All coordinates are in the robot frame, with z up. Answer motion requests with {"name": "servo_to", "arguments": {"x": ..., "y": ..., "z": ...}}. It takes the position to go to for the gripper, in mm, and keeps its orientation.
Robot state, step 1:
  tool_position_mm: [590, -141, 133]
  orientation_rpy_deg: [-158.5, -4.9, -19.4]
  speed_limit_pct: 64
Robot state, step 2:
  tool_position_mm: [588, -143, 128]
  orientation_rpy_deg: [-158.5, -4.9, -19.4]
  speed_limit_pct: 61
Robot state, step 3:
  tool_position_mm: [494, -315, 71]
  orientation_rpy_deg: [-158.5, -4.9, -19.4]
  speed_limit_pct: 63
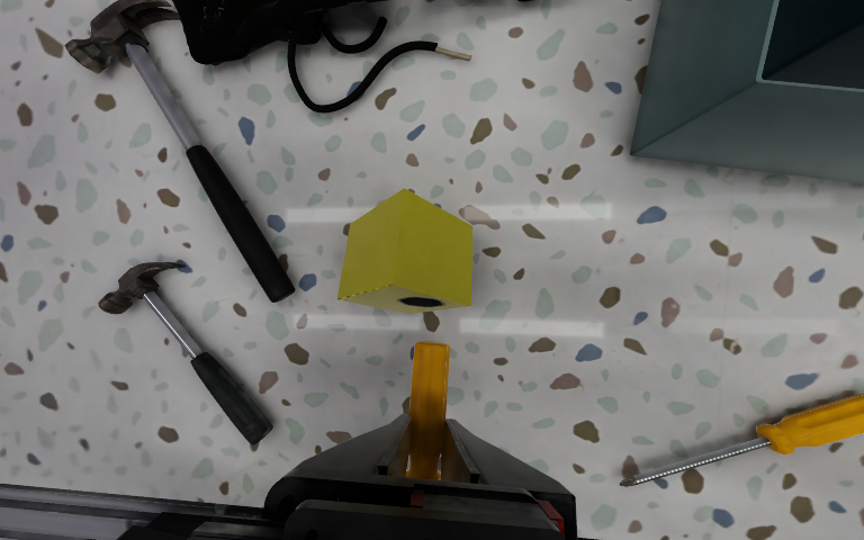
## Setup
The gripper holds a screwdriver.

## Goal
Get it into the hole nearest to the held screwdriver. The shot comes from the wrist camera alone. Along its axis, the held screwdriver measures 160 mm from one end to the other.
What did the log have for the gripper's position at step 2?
[588, -143, 128]
